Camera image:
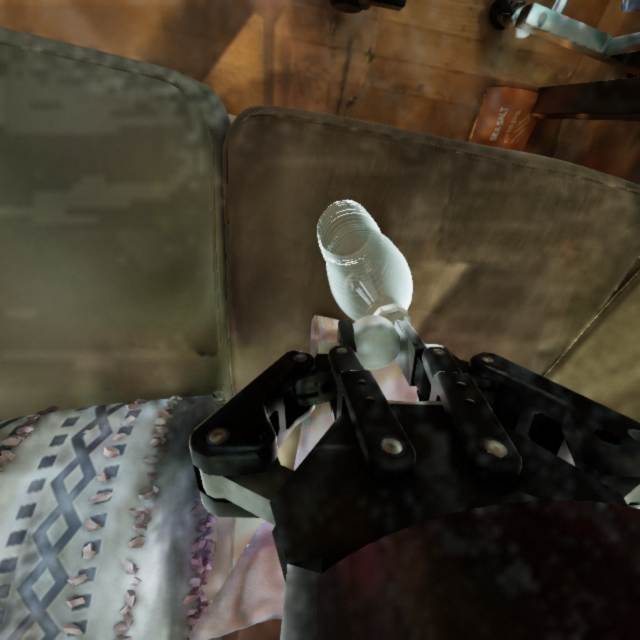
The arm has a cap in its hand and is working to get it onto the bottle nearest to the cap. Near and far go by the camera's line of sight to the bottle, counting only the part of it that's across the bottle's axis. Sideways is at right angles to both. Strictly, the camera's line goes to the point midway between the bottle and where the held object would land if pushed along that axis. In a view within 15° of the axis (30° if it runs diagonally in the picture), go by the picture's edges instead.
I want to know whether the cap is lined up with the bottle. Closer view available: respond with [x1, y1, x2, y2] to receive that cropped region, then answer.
[300, 270, 440, 410]
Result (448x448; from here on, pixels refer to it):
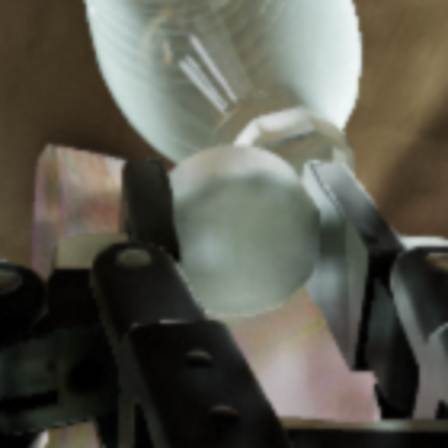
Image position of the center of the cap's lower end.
(228, 217)
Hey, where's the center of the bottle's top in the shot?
(296, 183)
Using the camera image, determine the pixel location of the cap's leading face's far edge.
(257, 280)
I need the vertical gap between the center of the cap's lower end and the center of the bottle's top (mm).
8.8 mm
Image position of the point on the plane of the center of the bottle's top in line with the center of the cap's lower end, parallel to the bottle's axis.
(218, 188)
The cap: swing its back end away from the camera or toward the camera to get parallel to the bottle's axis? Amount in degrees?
away, 15°
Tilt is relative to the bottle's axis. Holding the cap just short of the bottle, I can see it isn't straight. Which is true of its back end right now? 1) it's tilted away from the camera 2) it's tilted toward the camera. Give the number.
2
